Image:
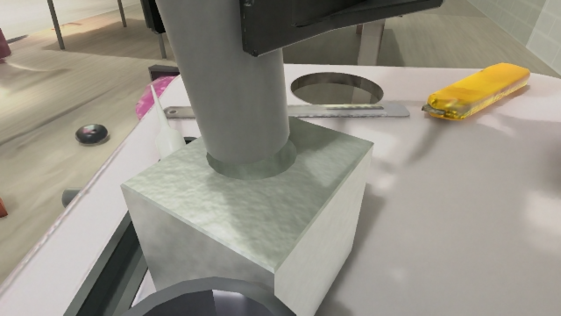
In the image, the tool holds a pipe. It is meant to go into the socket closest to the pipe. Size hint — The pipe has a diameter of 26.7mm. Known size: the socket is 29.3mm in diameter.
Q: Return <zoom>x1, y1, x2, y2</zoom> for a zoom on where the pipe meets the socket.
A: <zoom>70, 0, 360, 290</zoom>
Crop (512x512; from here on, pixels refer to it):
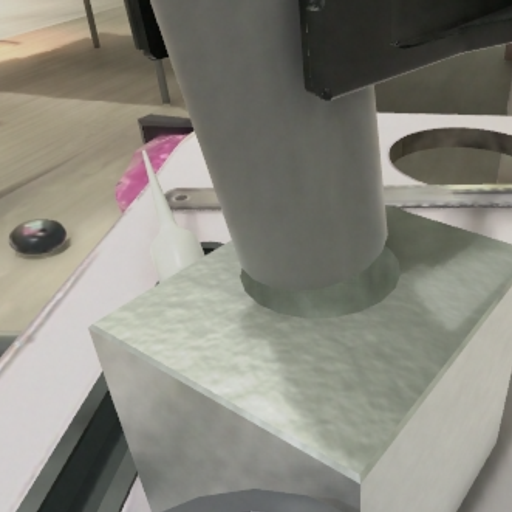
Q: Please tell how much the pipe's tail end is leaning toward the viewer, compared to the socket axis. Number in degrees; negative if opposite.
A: 9
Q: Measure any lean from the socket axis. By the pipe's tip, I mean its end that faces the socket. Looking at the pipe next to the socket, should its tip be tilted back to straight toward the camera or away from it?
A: Its tip should be tilted back toward the camera.
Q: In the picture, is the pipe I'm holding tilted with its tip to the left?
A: No
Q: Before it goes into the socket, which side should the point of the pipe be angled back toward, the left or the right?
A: It should be angled back toward the left.
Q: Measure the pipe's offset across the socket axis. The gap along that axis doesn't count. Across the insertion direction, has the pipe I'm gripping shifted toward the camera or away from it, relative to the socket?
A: It has shifted toward the camera.
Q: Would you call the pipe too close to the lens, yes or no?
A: Yes
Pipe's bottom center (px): (311, 236)
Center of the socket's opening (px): (321, 268)
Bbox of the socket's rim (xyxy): [241, 229, 399, 318]
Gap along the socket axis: 7.5 mm
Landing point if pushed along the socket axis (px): (313, 271)
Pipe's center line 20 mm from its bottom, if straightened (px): (306, 125)
